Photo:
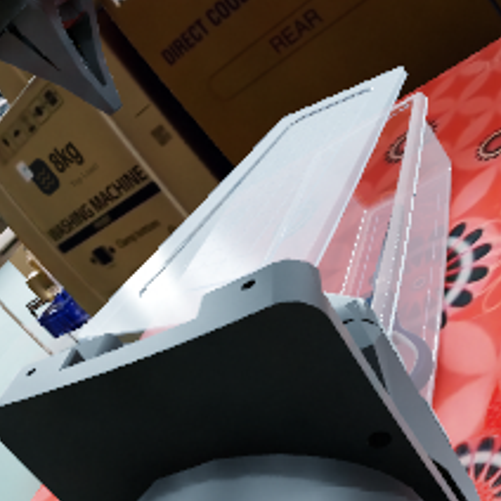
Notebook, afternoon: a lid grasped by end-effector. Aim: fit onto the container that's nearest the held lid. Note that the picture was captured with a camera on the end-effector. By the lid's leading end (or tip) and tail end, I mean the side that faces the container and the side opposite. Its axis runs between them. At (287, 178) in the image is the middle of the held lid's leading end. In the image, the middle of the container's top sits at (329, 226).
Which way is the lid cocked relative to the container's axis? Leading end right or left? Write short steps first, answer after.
Leading end at (287, 178)
10 mm back along its center line: (279, 164)
If it were straight, that would be at (276, 165)
The difference has a component of 3.2 px right
At about 1.69 px/mm, that's 3.2 / 1.69 = 1.9 mm
Its tail end leans asin(1.9 / 10) = 11° that way, so its leading end points left
So: Left
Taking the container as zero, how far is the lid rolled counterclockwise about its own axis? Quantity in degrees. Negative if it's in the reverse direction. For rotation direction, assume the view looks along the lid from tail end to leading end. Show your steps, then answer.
Across its leading end, its midline runs from (213, 204) to (375, 144)
Matched to the container, that would run from (213, 204) to (375, 145)
So it's rolled about 1° counterclockwise
So: 1
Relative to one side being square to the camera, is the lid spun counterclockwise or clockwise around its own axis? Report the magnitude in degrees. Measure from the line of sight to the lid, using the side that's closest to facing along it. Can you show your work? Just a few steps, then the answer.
Across its leading end, its midline runs from (213, 204) to (375, 144)
Square to the camera, that would run from (201, 225) to (372, 129)
So it's rolled about 31° clockwise
So: Clockwise, 31 degrees
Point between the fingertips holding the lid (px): (282, 295)
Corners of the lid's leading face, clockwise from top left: (286, 124), (408, 72), (290, 321), (79, 351)
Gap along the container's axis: 40.8 mm
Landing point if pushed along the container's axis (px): (329, 226)
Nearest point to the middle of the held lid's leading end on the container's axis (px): (287, 178)
